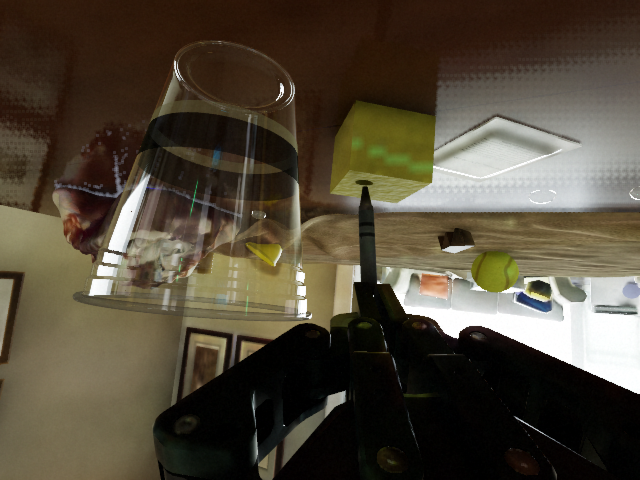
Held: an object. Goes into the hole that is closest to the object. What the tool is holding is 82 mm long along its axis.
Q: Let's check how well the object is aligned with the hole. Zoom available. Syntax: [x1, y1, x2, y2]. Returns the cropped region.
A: [320, 150, 420, 250]
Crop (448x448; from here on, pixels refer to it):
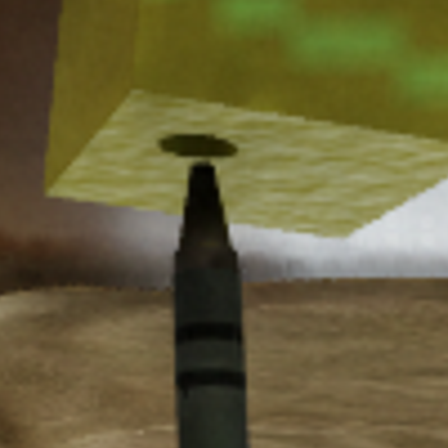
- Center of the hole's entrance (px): (197, 147)
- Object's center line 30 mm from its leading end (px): (211, 400)
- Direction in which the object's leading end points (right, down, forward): [0.00, -0.95, 0.30]
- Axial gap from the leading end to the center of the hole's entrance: 2 mm
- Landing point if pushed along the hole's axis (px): (203, 143)
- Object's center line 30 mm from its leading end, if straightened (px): (181, 408)
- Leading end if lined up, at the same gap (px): (196, 166)
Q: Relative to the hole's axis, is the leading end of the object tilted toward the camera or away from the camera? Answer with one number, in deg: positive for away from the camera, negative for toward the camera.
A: 8.4
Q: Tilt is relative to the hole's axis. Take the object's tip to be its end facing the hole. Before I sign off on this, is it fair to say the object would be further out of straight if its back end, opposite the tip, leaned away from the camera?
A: No
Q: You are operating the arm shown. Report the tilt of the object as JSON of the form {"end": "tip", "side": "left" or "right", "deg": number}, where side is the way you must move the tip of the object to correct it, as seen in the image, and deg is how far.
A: {"end": "tip", "side": "right", "deg": 6.3}
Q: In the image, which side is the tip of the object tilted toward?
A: Left
